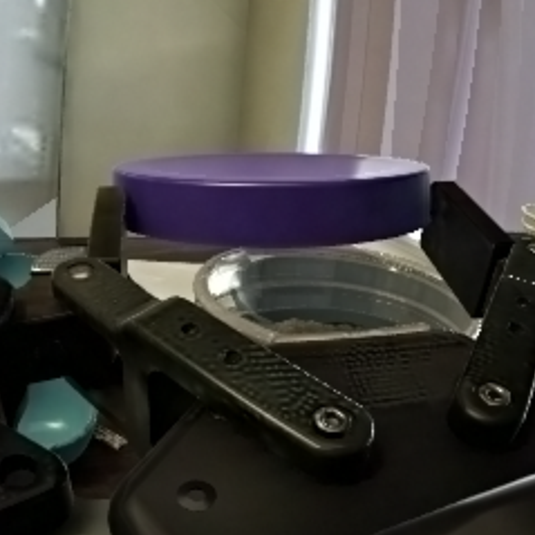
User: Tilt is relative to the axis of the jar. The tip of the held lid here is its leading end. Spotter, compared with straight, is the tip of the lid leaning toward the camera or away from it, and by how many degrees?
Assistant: Toward the camera, 3.8°
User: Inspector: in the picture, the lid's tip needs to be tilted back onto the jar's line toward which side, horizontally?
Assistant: Left
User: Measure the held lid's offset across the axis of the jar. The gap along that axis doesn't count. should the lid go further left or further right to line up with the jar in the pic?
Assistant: further right
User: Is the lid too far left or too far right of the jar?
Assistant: left
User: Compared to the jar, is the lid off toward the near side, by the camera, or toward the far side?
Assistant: Toward the far side, 5 mm.
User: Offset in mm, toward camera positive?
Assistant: -5 mm
